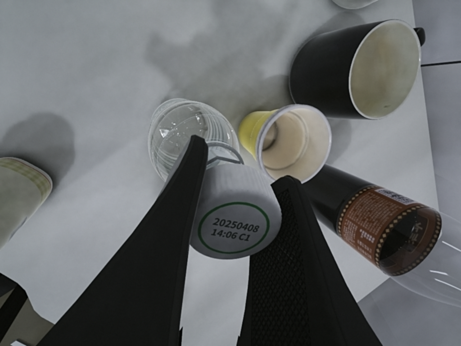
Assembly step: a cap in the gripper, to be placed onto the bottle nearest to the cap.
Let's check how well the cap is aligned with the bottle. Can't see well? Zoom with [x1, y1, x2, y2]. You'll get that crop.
[110, 150, 280, 320]
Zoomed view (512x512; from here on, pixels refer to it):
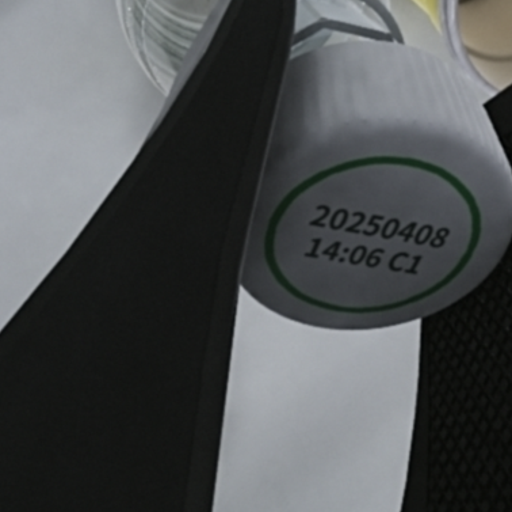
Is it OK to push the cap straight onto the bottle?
No. Swing the cap's tail end 10° right and 13° up in the image, pivoting on its leading end. Then guide it straight on.
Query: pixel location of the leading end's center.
[358, 151]
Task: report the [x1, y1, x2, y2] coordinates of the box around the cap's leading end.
[224, 37, 486, 244]
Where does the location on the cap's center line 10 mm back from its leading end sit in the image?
[368, 211]
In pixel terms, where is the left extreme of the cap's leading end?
[224, 155]
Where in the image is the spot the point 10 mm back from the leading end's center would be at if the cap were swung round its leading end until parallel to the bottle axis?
[386, 192]
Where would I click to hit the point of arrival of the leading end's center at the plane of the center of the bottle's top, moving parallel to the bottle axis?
[329, 109]
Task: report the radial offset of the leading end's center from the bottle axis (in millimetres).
1 mm
